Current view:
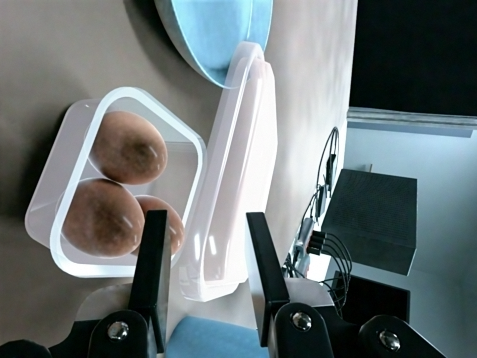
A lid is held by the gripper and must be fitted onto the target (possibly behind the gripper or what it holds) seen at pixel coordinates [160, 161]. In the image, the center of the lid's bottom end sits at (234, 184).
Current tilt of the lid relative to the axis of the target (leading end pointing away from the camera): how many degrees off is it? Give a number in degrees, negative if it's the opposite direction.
-13

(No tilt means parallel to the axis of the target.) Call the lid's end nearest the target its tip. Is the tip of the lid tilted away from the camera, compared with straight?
No

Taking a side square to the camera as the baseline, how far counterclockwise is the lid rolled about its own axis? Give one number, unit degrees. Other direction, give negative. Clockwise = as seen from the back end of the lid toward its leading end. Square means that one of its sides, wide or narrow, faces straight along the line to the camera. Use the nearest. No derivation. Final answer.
-15

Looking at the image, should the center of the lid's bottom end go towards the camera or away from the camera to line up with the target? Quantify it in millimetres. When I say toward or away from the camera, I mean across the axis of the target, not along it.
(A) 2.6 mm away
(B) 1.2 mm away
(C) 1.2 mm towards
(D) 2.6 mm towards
A

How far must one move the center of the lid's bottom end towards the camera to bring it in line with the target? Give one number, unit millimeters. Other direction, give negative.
-2.6

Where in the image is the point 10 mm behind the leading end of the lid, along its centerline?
(255, 188)

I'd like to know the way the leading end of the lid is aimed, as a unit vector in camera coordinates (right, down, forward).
[-0.97, -0.17, 0.20]

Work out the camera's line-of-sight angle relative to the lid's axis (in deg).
78°

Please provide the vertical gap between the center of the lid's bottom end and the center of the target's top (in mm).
48.3 mm

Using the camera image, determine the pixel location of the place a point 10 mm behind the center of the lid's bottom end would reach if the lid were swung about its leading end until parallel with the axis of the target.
(254, 188)

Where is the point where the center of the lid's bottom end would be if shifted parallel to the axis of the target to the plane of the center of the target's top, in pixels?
(155, 169)

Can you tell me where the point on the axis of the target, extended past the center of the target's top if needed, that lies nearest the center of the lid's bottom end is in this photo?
(238, 174)

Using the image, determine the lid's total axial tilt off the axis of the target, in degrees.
13°
